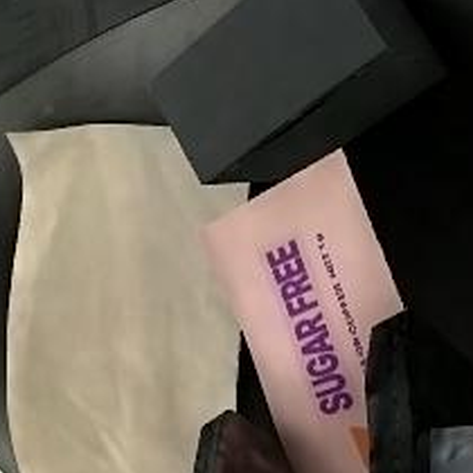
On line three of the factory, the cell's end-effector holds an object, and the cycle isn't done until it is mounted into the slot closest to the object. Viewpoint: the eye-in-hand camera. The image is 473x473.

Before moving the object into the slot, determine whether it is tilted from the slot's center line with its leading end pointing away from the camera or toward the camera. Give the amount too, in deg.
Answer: Away, 2°
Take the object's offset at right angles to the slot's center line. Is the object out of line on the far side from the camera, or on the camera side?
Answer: On the camera side, 25 mm.
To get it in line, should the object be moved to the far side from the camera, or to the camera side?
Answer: To the far side from the camera, 25 mm.
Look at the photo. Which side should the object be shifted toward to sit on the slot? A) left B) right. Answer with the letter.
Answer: B
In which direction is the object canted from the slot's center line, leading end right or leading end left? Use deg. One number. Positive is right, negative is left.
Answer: 7
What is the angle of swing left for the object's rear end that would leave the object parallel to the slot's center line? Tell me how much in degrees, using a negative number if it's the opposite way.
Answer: -7
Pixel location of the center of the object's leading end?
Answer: (266,189)
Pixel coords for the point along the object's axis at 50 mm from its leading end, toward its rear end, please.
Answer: (361,439)
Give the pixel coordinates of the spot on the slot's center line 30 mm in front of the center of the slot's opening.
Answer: (361,235)
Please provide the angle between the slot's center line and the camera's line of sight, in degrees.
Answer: 72°
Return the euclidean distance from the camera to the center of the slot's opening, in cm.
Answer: 16.9 cm
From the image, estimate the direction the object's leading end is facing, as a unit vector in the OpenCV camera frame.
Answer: [-0.35, -0.94, 0.02]
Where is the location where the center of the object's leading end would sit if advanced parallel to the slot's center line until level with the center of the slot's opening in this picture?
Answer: (225,116)
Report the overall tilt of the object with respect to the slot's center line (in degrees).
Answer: 8°
